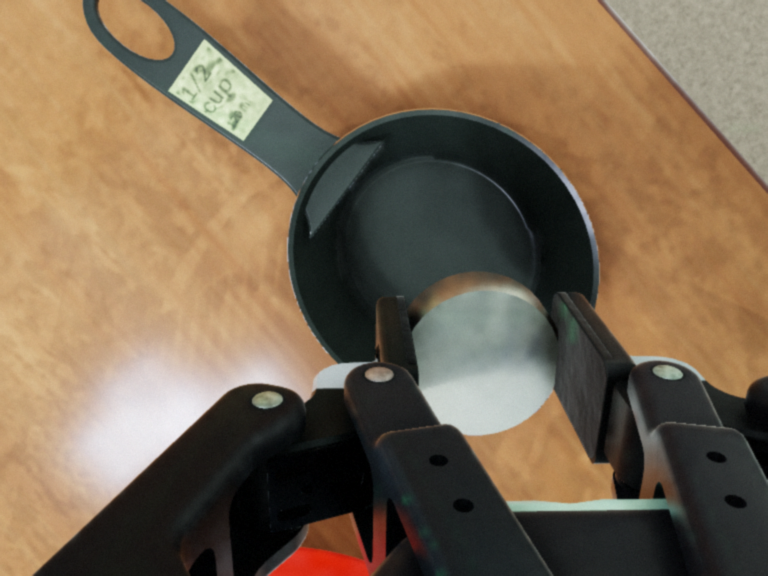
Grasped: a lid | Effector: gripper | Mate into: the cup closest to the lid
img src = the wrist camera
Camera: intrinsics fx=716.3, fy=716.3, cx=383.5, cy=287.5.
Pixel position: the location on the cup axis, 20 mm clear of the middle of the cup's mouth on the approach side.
(446, 273)

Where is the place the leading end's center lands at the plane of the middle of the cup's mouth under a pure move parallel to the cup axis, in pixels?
(464, 323)

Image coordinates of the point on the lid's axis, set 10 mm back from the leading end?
(480, 364)

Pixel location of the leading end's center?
(473, 346)

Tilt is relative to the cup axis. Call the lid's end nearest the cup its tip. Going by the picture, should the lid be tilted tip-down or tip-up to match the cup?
tip-down

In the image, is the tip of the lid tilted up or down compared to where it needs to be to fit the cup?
up

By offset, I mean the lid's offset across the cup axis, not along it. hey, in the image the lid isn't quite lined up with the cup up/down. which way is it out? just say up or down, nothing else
down

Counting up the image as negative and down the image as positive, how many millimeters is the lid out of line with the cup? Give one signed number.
+16.6 mm

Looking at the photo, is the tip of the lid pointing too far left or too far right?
It's pointing too far left.

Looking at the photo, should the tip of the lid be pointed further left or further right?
It should be pointed further right.

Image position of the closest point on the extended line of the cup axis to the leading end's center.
(447, 278)

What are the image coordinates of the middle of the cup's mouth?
(442, 264)

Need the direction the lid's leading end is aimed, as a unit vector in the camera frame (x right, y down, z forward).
[-0.04, -0.33, 0.94]
